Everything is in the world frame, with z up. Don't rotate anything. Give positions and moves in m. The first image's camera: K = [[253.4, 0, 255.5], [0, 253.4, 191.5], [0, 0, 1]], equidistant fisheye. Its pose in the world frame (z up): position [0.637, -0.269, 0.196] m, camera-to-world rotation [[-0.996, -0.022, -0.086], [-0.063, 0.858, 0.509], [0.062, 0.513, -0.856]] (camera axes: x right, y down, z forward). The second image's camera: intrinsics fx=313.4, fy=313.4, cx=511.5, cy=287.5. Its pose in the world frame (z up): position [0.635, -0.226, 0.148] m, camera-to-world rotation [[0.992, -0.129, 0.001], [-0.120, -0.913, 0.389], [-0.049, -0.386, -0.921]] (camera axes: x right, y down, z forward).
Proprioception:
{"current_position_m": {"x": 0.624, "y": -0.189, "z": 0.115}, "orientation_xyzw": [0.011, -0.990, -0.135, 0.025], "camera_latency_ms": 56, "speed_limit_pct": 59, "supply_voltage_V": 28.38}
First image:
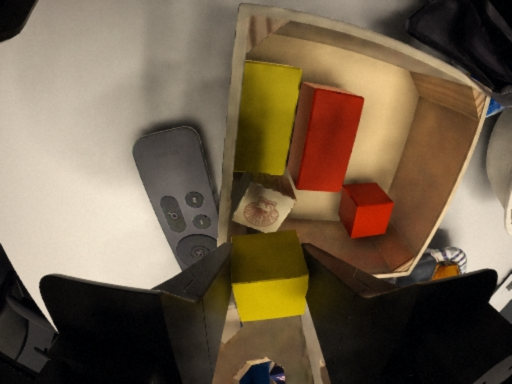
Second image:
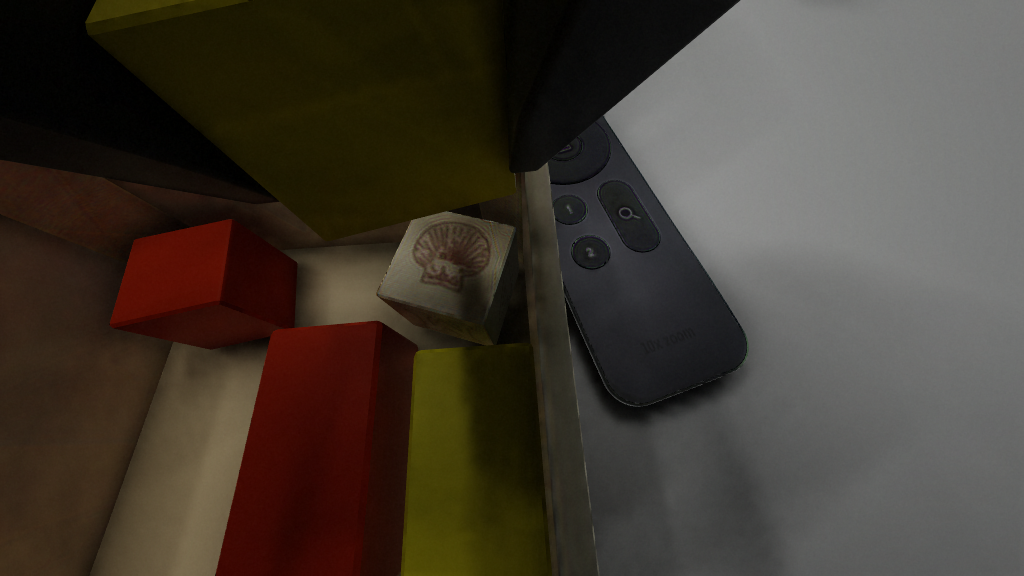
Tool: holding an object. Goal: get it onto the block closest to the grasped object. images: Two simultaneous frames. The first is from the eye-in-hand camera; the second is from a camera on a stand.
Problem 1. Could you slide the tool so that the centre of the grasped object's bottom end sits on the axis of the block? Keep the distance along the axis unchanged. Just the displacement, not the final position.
{"x": -0.002, "y": -0.002, "z": 0.000}
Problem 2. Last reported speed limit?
59%
